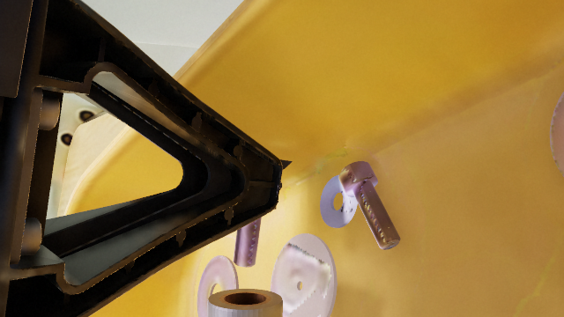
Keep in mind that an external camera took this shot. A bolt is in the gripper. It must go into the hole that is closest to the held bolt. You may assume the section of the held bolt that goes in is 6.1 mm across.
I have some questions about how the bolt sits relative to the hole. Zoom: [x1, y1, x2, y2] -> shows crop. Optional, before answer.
[190, 200, 300, 310]
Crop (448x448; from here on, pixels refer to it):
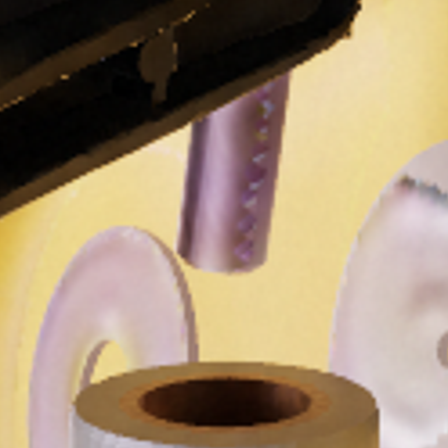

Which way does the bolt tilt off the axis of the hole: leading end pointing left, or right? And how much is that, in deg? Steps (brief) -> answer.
Leading end at [219, 264]
10 mm back along its center line: [238, 117]
If it were straight, that would be at [221, 115]
The difference has a component of 17.7 px right
At about 15.14 px/mm, that's 17.7 / 15.14 = 1.2 mm
Its rear end leans asin(1.2 / 10) = 7° that way, so its leading end points left
Answer: 7° left

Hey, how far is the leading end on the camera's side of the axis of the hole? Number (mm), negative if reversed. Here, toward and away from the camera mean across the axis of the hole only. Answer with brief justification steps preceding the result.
Leading end at [219, 264], hole at [225, 401]
Gap along the axis ≈ 7.2 mm
Pushed straight in, it lands at [218, 370]
Its miss has a component of 30.9 px away from the camera
Scale that way ≈ 4.29 px/mm
Offset = 30.9 / 4.29 = 7.2 mm
Answer: -7.2
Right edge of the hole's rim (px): [312, 401]
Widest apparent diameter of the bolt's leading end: 92 px
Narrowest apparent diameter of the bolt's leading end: 23 px
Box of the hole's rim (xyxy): [137, 377, 312, 427]
